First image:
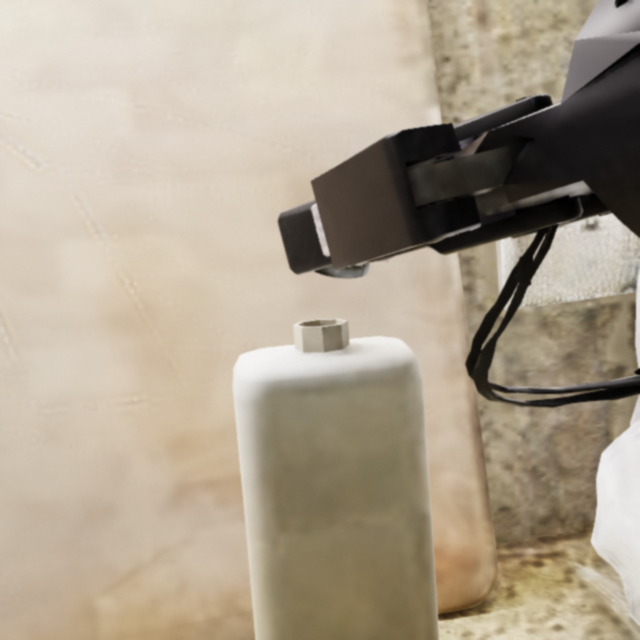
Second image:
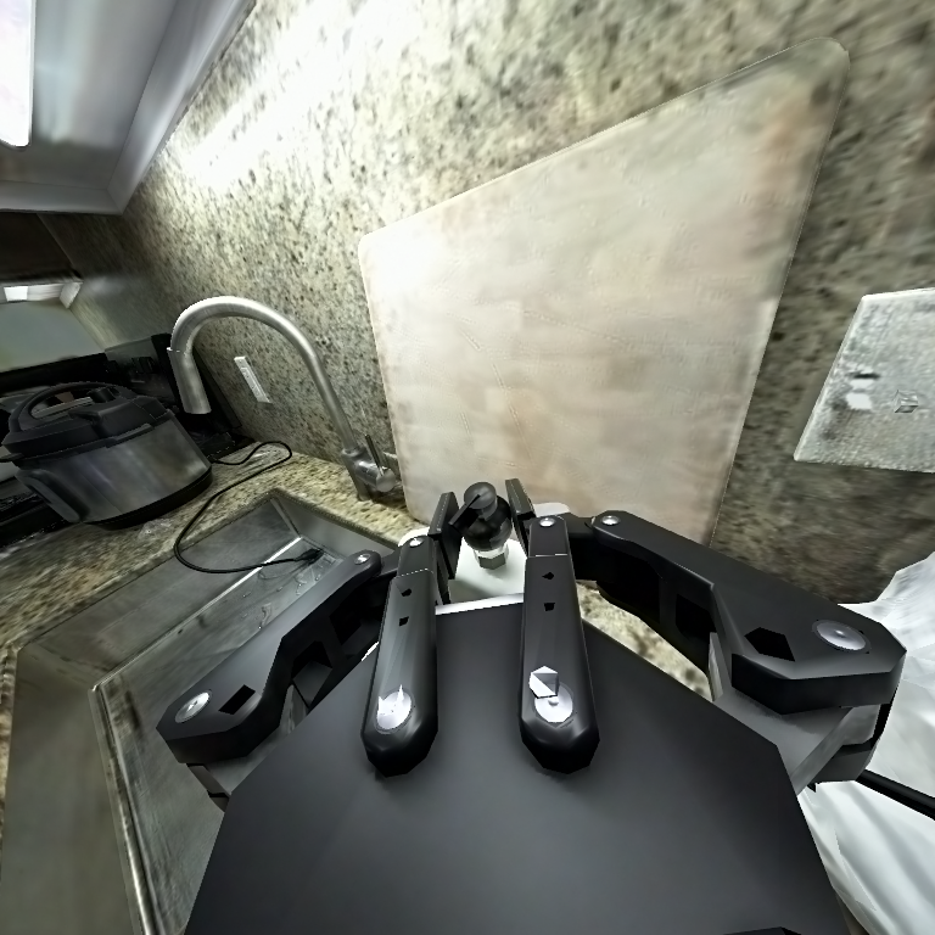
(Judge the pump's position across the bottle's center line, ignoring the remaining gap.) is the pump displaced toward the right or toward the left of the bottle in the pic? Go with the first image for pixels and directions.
toward the right
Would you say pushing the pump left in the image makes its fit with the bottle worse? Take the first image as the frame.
No
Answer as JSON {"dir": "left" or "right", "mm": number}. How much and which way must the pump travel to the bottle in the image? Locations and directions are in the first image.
{"dir": "left", "mm": 7.1}
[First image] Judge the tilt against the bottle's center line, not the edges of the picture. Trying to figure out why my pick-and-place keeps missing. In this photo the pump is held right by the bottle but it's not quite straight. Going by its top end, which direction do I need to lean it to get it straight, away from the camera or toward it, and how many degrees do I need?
Away from the camera, 13°
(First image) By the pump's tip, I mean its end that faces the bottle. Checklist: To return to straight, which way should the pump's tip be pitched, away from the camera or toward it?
The tip should be pitched 13° toward the camera.
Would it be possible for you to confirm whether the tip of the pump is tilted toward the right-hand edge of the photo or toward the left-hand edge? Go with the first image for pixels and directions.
It is tilted toward the left-hand edge.
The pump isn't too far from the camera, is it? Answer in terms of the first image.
No, it isn't.
